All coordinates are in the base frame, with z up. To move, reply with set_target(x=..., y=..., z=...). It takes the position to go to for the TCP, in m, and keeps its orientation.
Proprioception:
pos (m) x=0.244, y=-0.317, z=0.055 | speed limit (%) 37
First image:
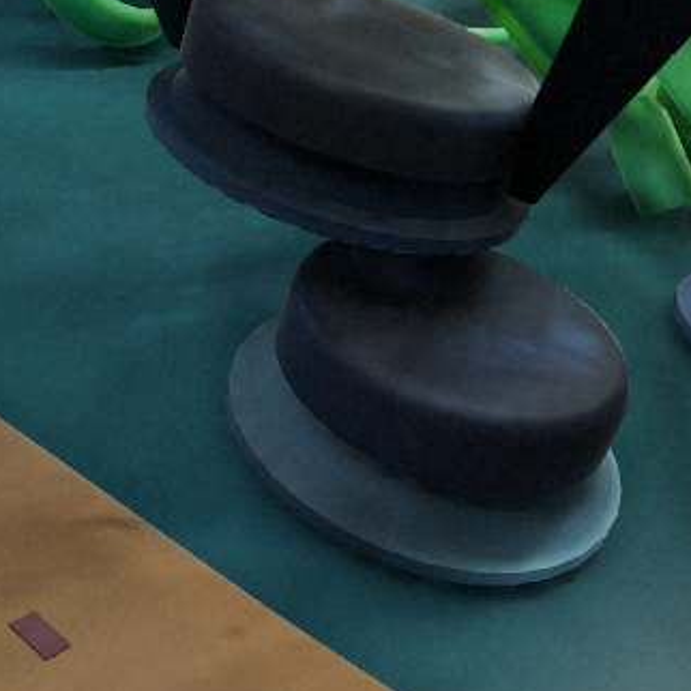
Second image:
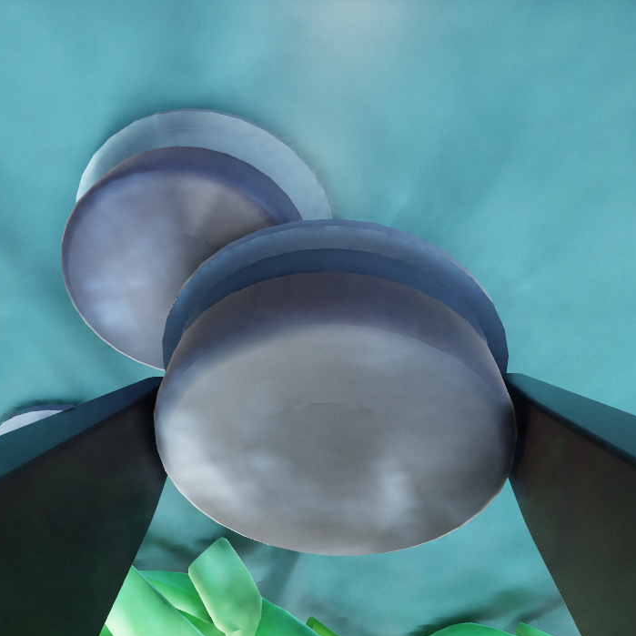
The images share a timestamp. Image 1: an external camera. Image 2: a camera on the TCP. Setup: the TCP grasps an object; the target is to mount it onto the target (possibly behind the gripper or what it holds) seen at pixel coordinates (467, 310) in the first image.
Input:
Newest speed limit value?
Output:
37%

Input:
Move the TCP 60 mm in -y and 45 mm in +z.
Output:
set_target(x=0.244, y=-0.377, z=0.100)

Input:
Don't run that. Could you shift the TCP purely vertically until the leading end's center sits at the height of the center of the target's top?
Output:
set_target(x=0.244, y=-0.317, z=0.046)
